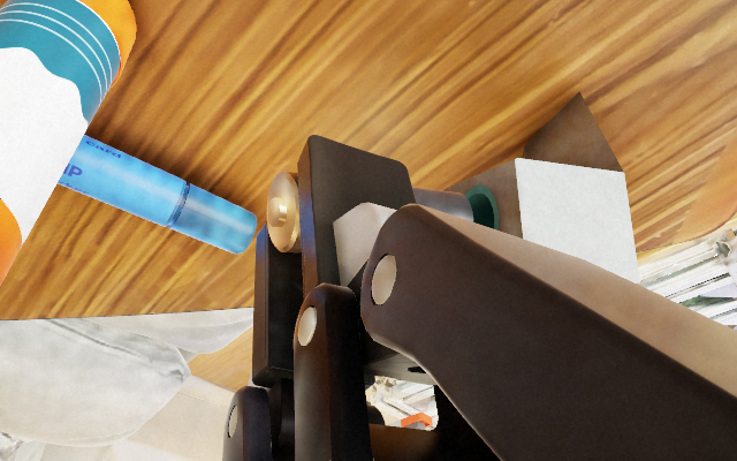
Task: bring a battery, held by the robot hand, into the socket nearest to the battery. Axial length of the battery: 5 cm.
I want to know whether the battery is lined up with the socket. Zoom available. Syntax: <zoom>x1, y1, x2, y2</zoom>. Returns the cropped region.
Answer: <zoom>210, 70, 550, 410</zoom>
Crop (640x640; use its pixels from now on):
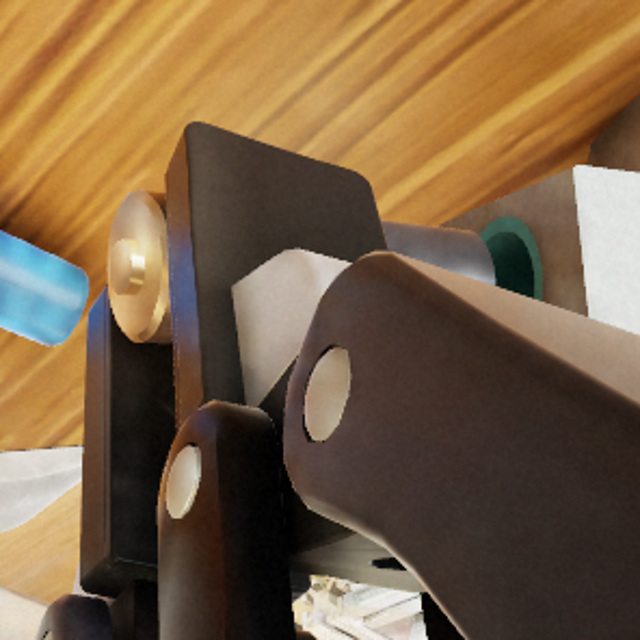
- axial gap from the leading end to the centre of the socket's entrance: 6.4 mm
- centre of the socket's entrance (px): (500, 292)
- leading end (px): (463, 290)
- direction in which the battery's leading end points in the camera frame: [0.81, 0.04, 0.59]
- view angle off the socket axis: 50.8°
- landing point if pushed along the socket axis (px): (502, 293)
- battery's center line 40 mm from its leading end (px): (200, 274)
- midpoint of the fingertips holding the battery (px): (225, 241)
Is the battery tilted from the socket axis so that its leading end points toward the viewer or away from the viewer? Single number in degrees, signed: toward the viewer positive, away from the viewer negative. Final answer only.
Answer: -8.2
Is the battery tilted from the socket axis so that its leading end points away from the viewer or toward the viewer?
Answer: away
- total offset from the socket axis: 0.3 mm
